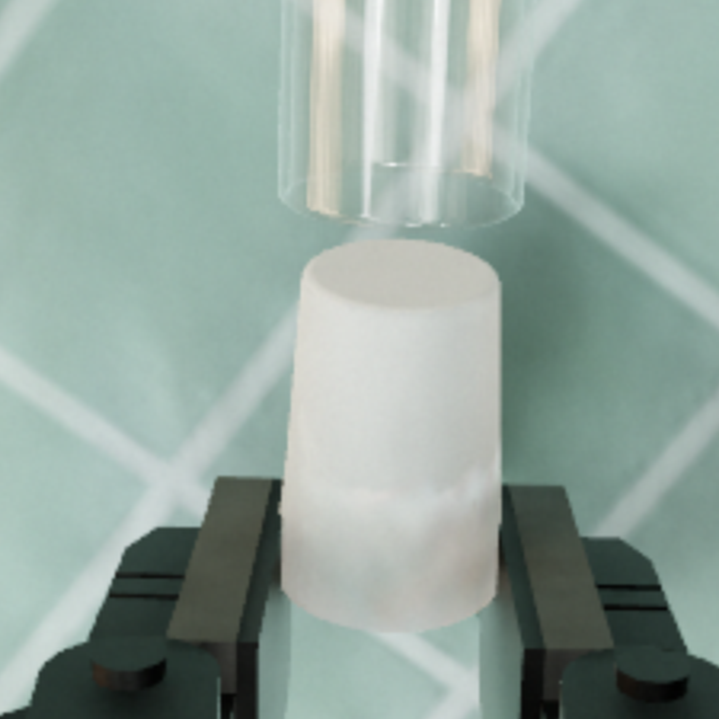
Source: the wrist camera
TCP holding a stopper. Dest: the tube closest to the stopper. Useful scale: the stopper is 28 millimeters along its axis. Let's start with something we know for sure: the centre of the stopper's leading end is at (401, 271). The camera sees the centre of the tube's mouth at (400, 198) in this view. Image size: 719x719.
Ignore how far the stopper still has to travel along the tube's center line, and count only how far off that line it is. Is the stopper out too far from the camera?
No
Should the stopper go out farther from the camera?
Yes
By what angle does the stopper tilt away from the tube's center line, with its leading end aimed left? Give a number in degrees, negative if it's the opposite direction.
0.1
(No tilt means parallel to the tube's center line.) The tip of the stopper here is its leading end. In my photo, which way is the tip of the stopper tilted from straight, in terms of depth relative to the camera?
Toward the camera
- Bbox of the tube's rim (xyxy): [288, 171, 512, 229]
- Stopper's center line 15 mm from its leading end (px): (394, 437)
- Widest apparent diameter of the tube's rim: 224 px
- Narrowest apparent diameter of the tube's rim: 57 px
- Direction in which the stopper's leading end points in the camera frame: [0.04, -0.92, -0.39]
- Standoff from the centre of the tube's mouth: 5.2 mm
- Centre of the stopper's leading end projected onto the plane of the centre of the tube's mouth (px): (404, 208)
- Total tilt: 5.1 degrees
